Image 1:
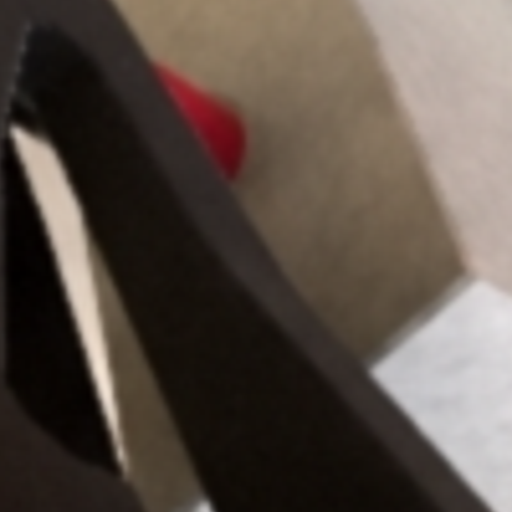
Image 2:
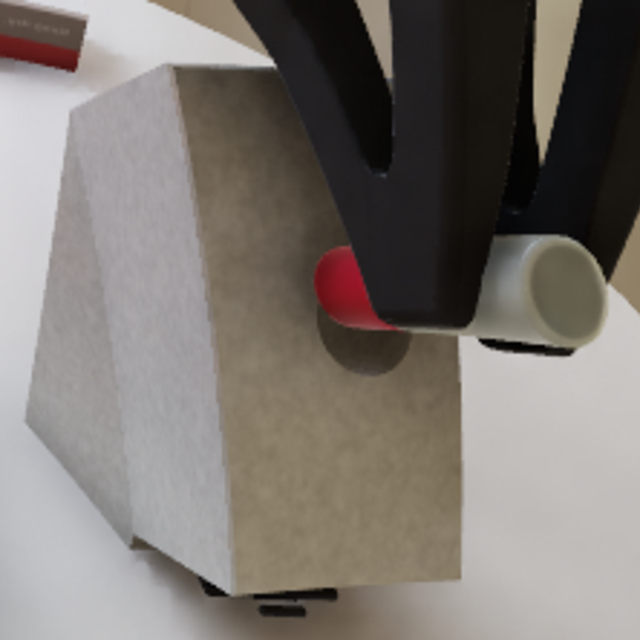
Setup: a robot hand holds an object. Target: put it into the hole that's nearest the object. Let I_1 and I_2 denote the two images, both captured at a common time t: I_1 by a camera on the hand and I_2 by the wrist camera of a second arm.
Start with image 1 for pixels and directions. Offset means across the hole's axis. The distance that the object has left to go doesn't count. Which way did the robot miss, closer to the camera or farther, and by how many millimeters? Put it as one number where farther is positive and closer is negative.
-5 mm
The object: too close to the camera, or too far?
Too close
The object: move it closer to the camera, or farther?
Farther
